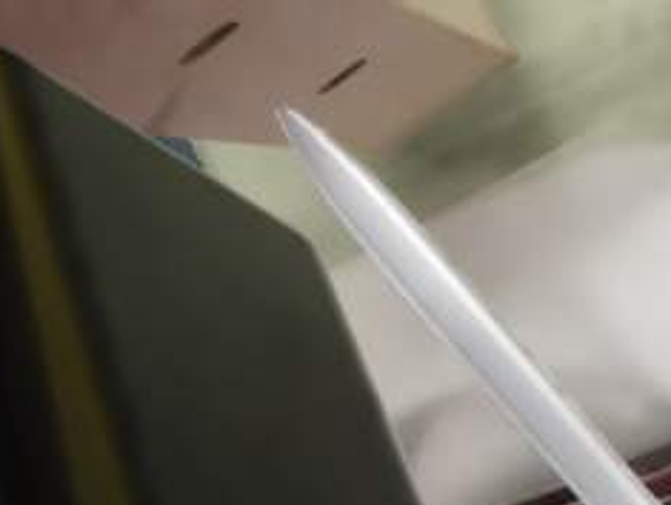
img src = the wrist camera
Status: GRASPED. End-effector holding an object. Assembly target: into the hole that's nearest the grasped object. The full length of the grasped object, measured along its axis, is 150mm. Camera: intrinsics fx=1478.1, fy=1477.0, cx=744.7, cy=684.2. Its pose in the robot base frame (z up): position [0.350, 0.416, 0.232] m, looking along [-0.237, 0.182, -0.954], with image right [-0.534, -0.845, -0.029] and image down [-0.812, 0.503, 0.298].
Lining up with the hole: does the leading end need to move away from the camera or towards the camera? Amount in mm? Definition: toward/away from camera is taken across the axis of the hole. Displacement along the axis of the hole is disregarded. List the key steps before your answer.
Leading end at (277, 105), hole at (208, 43)
Gap along the axis ≈ 7.9 mm
Pushed straight in, it lands at (222, 23)
Its miss has a component of 9.4 px towards the camera
Scale that way ≈ 3.55 px/mm
Offset = 9.4 / 3.55 = 2.6 mm
Answer: Away, 2.6 mm

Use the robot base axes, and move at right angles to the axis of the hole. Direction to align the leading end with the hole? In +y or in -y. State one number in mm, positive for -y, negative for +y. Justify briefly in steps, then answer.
Move right ≈ -2.1 mm, along [0.00, -0.97, -0.24]
Move away from the camera ≈ 2.6 mm, along [0.00, 0.24, -0.97]
y: -2.1 × -0.97 + 2.6 × 0.24 = 2.7 mm
Answer: -2.7

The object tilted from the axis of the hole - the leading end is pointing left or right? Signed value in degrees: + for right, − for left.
-7

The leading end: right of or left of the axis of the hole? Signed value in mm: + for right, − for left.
+2.1

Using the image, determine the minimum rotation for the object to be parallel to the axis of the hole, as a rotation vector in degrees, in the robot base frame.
[0, 0, -8]

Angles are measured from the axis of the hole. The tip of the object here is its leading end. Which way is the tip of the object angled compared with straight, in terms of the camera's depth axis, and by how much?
Away from the camera, 2°

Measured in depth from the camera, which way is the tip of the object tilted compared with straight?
Away from the camera

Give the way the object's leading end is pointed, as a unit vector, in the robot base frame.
[0.99, 0.13, 0.00]

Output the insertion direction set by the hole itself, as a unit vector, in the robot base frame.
[1.00, 0.00, 0.00]
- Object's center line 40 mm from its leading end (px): (579, 454)
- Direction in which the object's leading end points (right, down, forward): [-0.64, -0.74, -0.21]
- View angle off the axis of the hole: 74 degrees
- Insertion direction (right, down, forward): [-0.53, -0.81, -0.24]
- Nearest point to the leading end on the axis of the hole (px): (262, 123)
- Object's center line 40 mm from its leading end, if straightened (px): (535, 487)
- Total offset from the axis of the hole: 3.3 mm
